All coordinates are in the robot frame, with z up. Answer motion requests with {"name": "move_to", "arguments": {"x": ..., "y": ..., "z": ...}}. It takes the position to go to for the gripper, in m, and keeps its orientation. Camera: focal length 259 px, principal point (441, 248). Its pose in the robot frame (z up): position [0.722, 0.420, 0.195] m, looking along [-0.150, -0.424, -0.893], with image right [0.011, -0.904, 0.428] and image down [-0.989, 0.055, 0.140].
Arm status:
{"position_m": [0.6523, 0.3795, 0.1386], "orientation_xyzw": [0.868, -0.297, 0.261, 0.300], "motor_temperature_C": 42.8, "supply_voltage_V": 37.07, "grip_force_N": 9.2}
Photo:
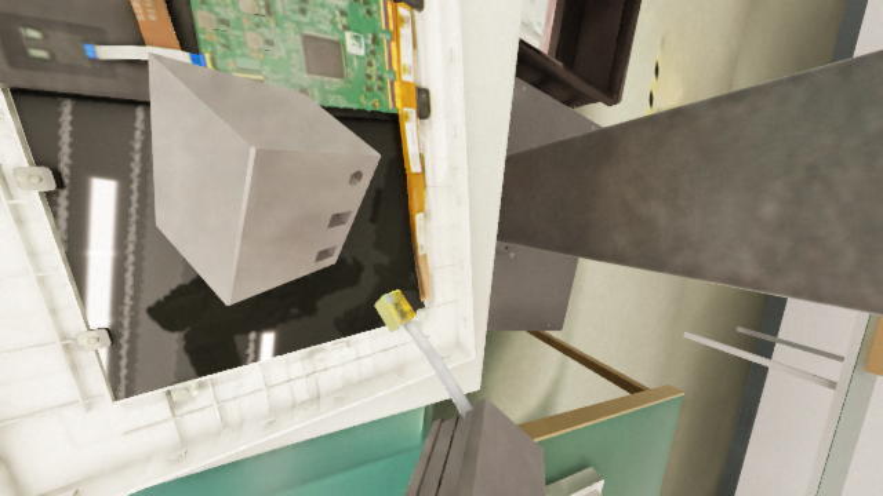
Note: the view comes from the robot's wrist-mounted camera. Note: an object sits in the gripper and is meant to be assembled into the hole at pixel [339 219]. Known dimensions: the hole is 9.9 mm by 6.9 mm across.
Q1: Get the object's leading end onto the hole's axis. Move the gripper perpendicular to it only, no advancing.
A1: {"name": "move_to", "arguments": {"x": 0.6567, "y": 0.3718, "z": 0.1356}}
